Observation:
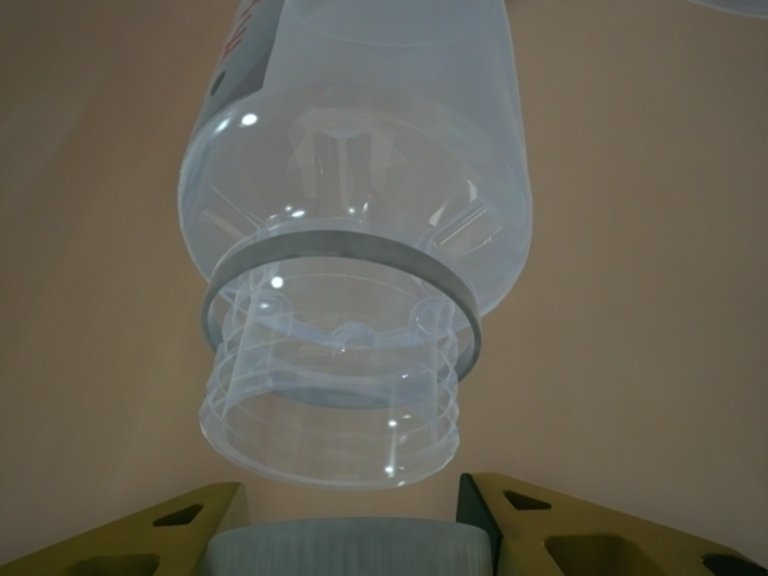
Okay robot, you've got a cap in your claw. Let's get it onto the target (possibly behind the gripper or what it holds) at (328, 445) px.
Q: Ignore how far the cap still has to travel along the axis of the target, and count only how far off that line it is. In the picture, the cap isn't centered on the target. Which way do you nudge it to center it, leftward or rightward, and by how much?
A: Leftward, 3.8 mm

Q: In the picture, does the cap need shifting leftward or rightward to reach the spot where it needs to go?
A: It needs shifting leftward.

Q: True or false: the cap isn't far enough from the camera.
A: False

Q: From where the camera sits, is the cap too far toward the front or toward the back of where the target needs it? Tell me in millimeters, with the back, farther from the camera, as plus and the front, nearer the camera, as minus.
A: +16.5 mm

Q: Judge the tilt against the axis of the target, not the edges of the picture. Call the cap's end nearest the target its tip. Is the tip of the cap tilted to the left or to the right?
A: The tip is tilted to the left.

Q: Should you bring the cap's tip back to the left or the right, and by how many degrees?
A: The right, 6°

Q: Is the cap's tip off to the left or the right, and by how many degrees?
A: The left, 6°

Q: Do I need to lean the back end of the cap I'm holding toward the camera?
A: Yes.

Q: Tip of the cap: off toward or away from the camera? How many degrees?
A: Toward, 7°
